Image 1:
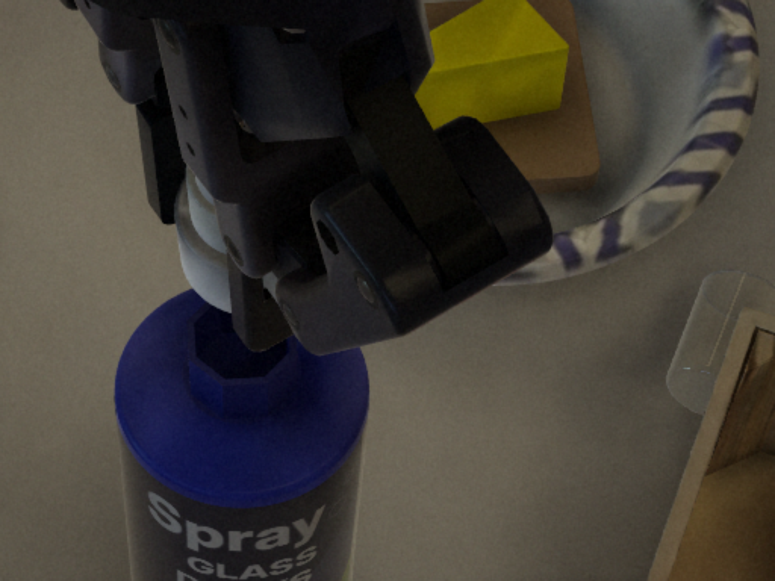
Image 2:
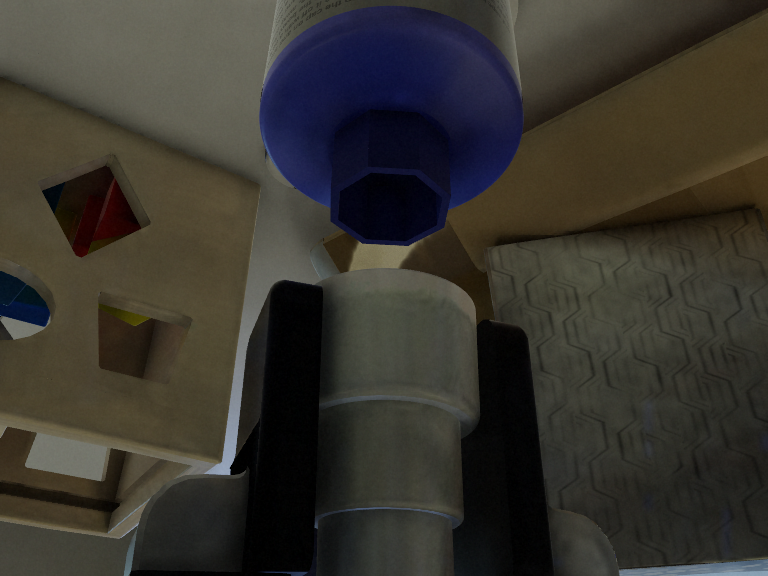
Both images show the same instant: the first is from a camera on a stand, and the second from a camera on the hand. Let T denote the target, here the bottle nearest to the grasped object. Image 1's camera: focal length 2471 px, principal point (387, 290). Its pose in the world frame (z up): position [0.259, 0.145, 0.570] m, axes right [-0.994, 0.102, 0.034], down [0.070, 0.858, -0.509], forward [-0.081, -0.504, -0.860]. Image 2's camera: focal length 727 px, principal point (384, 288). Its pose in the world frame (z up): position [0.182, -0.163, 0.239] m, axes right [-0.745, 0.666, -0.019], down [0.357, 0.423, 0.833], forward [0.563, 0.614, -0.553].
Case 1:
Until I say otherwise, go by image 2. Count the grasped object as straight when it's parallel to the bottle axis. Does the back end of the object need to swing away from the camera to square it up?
No

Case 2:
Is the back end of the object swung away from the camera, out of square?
Yes

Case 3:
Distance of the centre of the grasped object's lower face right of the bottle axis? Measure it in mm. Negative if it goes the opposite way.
0

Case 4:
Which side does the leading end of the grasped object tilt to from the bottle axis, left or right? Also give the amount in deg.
1° left

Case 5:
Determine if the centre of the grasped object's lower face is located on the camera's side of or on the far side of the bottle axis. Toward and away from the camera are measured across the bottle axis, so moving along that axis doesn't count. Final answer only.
Camera's side

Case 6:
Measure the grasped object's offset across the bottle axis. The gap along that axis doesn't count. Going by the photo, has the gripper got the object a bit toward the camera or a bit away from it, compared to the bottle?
A bit toward the camera, 5 mm.
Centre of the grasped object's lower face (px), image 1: (255, 250)
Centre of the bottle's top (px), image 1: (241, 336)
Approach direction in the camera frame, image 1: [-0.03, 0.51, 0.86]
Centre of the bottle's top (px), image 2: (388, 209)
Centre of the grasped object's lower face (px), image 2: (384, 312)
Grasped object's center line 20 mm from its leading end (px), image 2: (383, 440)
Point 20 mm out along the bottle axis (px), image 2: (387, 304)
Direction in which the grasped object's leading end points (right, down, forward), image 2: [0.01, -0.87, 0.49]
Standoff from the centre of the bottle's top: 25 mm
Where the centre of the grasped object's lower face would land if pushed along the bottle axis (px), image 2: (387, 190)
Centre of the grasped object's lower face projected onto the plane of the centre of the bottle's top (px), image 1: (256, 317)

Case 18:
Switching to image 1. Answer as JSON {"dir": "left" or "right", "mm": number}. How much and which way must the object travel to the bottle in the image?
{"dir": "left", "mm": 3}

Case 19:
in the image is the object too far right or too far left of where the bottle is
too far right

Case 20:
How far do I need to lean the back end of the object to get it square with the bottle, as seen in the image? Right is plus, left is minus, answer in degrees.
2°

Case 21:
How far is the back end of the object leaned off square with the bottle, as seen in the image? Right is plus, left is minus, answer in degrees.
-2°
